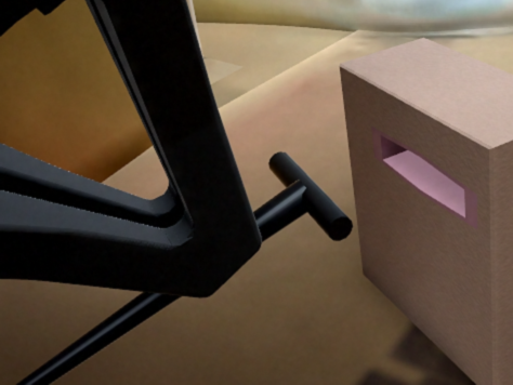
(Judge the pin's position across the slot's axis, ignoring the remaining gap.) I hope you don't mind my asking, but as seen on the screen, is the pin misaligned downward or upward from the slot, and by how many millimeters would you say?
Upward, 5 mm
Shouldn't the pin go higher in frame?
No
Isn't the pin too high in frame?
Yes
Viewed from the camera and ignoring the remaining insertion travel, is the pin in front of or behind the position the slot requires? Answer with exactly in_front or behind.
in_front
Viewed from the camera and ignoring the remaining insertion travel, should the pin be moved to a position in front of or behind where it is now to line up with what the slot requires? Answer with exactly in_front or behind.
behind
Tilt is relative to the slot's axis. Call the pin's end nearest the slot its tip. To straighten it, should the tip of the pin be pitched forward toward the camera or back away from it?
The tip should be pitched back away from the camera.
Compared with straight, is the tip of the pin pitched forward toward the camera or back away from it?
The tip is pitched forward toward the camera.
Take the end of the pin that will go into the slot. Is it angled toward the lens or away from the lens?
Toward the lens
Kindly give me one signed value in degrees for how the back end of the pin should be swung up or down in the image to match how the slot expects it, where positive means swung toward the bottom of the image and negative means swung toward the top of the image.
-14°
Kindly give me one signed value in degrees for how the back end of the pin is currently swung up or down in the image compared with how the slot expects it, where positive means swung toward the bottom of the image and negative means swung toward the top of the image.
+14°
